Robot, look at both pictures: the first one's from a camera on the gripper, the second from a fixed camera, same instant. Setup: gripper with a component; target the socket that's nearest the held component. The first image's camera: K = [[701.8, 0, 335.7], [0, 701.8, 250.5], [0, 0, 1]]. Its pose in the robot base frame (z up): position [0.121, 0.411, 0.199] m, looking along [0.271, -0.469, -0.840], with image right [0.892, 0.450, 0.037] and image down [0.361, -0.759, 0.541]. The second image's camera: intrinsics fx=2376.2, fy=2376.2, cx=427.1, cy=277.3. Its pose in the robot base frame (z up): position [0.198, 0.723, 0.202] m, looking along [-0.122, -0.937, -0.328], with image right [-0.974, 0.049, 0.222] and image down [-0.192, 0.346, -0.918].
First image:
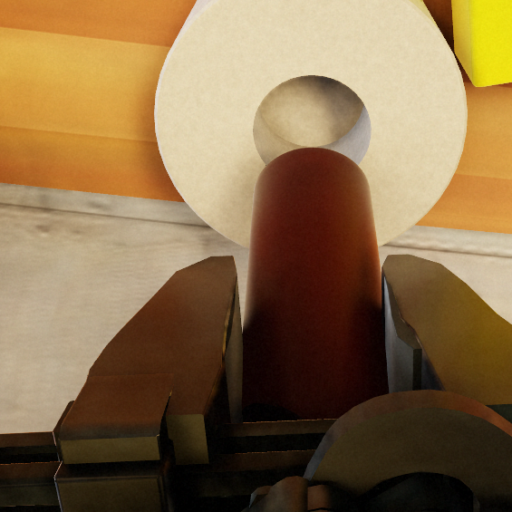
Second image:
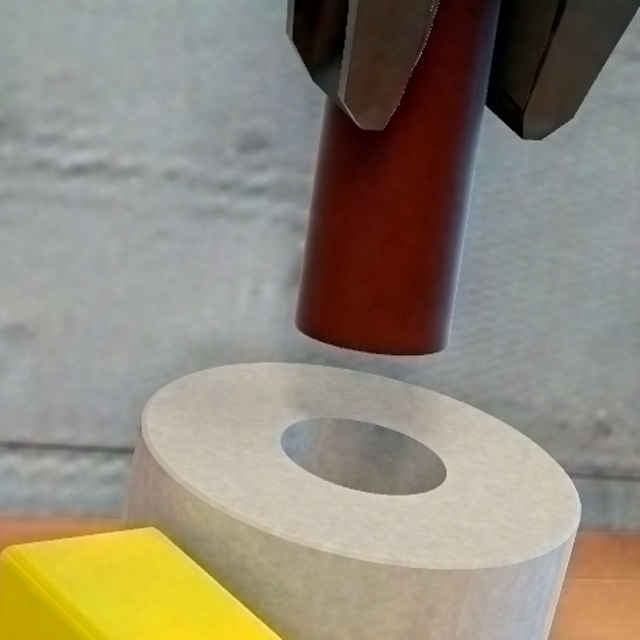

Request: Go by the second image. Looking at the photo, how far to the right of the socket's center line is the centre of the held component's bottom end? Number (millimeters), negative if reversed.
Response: -3.6
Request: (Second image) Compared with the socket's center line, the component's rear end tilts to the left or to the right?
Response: left
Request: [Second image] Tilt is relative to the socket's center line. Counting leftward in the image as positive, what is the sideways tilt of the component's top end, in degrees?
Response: 4.9°
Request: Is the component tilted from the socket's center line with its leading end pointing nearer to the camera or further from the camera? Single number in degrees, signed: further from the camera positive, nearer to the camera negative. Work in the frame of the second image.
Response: -6.8
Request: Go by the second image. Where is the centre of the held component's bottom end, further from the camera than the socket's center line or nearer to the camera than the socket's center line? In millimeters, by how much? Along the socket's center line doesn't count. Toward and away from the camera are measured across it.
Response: 6.1 mm further
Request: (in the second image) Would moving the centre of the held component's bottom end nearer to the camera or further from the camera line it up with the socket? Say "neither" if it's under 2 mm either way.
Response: nearer
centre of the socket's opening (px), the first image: [312, 132]
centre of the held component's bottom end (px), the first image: [312, 195]
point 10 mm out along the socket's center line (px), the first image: [312, 149]
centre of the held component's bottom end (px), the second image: [370, 335]
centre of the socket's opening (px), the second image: [363, 455]
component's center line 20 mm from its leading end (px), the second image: [387, 222]
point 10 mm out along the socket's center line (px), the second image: [376, 403]
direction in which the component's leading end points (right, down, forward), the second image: [-0.14, 0.97, 0.21]
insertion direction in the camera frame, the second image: [-0.22, 0.92, 0.33]
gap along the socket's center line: 19.6 mm
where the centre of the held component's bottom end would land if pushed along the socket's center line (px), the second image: [346, 437]
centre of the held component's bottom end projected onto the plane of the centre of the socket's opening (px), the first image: [311, 158]
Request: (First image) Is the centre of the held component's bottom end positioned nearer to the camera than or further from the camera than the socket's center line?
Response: further
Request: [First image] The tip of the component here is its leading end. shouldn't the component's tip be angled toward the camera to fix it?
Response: no
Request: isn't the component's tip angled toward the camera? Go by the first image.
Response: yes
